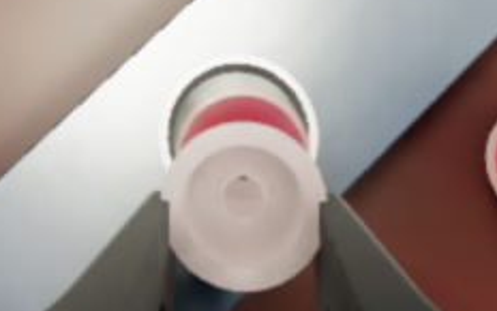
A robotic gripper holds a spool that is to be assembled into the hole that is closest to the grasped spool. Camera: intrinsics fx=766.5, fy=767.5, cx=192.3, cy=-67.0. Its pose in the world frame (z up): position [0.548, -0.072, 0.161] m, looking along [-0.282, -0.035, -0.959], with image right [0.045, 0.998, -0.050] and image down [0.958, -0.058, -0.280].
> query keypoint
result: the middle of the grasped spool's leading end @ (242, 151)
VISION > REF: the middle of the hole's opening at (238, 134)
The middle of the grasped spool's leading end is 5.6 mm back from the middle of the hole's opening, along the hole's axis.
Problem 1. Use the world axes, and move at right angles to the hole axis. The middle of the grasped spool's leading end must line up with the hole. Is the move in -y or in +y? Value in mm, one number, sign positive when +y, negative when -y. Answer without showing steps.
-1
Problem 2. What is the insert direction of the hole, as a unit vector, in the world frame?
[0.00, 0.00, -1.00]
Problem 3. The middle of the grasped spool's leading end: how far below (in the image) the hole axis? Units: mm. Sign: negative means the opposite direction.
+3
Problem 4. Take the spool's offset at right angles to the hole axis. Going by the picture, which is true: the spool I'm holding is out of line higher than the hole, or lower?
lower
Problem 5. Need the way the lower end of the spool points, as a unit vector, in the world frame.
[-0.27, 0.03, -0.96]
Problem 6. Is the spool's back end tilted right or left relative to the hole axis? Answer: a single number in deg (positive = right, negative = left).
-1
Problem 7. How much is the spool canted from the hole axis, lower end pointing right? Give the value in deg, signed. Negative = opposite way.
+1
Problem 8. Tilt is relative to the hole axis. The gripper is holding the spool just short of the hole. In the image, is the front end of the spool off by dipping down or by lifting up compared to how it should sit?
up
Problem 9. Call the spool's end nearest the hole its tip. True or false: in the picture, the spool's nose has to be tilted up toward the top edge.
False
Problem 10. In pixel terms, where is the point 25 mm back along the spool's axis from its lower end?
(243, 201)
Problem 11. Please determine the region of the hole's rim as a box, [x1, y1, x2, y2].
[167, 62, 309, 210]
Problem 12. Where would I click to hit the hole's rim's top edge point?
(237, 62)
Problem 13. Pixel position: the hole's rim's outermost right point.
(309, 134)
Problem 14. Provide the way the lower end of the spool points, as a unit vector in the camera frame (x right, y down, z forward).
[0.06, 0.01, 1.00]
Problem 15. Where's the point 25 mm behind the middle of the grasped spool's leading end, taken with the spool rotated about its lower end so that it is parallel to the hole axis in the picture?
(245, 150)
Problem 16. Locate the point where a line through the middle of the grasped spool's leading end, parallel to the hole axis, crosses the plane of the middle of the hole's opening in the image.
(242, 152)
